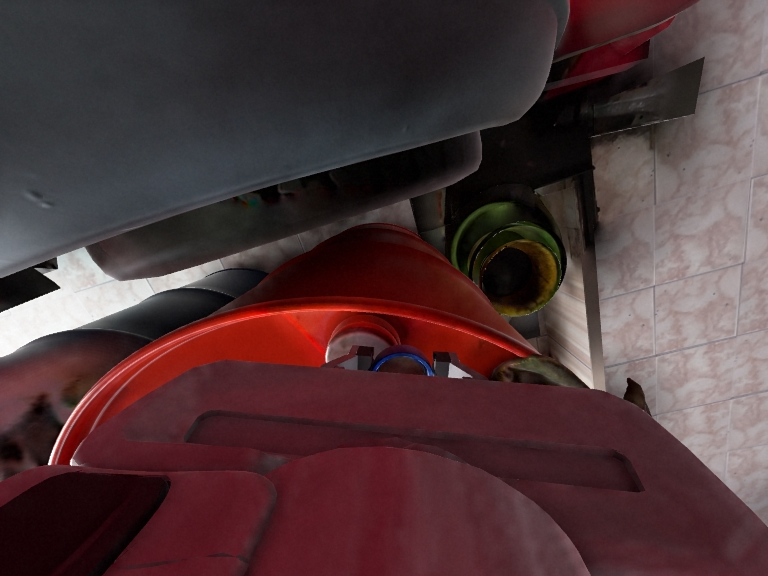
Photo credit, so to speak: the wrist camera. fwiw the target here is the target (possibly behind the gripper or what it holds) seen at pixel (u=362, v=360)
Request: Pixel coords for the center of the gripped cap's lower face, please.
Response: (401, 370)

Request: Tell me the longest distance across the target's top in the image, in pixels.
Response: 75

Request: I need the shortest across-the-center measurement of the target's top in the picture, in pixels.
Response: 65

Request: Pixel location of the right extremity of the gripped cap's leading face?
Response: (430, 371)

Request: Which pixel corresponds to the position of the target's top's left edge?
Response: (325, 359)

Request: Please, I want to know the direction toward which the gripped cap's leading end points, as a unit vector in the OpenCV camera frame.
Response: [0.01, -0.30, 0.96]

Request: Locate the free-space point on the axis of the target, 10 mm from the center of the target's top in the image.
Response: (361, 368)

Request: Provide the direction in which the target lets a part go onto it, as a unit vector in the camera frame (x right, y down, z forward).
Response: [0.01, -0.29, 0.96]

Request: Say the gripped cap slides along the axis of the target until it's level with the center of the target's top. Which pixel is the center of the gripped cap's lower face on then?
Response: (400, 361)

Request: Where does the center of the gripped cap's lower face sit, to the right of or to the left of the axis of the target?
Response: right

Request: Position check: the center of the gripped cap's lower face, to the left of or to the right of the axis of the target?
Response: right

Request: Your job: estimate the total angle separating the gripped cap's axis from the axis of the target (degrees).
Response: 0
